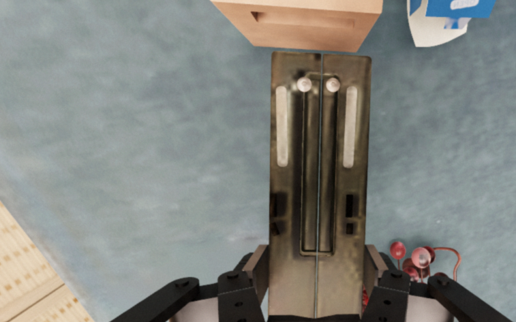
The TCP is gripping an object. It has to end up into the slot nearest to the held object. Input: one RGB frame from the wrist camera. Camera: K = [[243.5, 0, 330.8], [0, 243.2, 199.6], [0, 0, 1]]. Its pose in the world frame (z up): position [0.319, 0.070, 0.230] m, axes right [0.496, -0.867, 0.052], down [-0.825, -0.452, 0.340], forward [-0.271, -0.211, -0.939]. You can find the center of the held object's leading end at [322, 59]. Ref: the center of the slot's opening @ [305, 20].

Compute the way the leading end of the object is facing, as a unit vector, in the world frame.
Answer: [0.85, 0.44, -0.28]
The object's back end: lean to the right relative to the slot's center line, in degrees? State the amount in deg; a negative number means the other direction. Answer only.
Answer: 0
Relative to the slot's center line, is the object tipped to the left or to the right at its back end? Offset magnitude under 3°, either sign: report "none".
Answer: none
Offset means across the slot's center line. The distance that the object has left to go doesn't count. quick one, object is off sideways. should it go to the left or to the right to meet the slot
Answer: to the left
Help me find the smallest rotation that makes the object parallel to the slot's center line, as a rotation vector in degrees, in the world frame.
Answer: [7, -14, 0]
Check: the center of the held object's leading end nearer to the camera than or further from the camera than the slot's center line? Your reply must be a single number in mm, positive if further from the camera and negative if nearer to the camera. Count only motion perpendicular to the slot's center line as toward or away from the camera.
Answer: -3
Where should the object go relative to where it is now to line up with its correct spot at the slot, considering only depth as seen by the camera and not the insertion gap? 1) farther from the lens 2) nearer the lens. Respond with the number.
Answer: 1
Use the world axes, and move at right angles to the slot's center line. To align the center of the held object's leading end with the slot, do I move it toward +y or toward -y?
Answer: +y
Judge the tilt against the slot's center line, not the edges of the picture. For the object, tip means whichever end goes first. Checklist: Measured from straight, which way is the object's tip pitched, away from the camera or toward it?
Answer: The tip is pitched 16° away from the camera.
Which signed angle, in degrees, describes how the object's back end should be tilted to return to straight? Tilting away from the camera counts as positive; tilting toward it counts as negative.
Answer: +16°
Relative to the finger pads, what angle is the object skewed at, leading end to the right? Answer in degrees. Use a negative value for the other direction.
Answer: 1
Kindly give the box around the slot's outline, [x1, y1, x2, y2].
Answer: [249, 11, 357, 28]
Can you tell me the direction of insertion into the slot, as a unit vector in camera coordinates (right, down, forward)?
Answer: [0.04, -0.94, -0.34]
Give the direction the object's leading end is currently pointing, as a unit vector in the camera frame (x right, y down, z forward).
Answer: [0.03, -1.00, -0.06]
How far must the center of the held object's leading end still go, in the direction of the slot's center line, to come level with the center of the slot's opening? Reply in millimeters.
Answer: 19 mm
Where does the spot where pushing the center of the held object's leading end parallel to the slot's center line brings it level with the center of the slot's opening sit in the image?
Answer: [323, 20]
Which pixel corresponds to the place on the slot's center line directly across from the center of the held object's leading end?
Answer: [304, 59]
